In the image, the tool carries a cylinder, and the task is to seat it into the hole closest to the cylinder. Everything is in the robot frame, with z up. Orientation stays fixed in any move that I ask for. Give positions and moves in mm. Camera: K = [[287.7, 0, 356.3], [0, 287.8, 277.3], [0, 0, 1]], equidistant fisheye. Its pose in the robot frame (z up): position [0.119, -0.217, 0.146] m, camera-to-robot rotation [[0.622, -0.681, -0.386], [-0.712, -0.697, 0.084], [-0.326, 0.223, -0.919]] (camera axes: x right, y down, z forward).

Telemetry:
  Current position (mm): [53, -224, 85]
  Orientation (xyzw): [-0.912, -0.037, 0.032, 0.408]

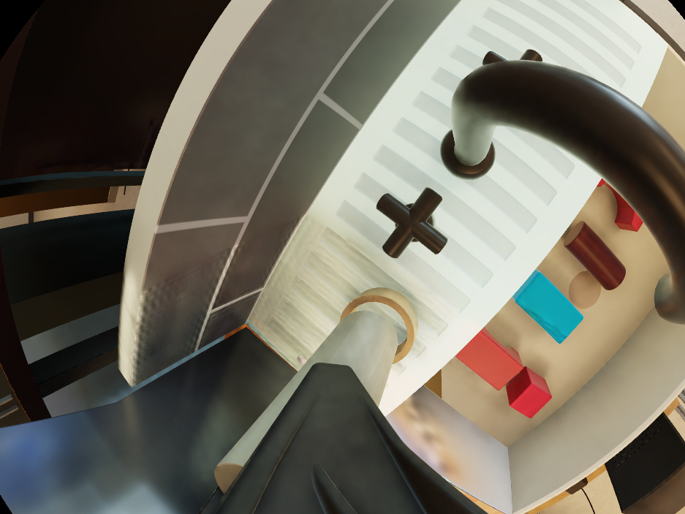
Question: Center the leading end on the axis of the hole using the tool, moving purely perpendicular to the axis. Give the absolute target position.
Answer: [50, -226, 85]
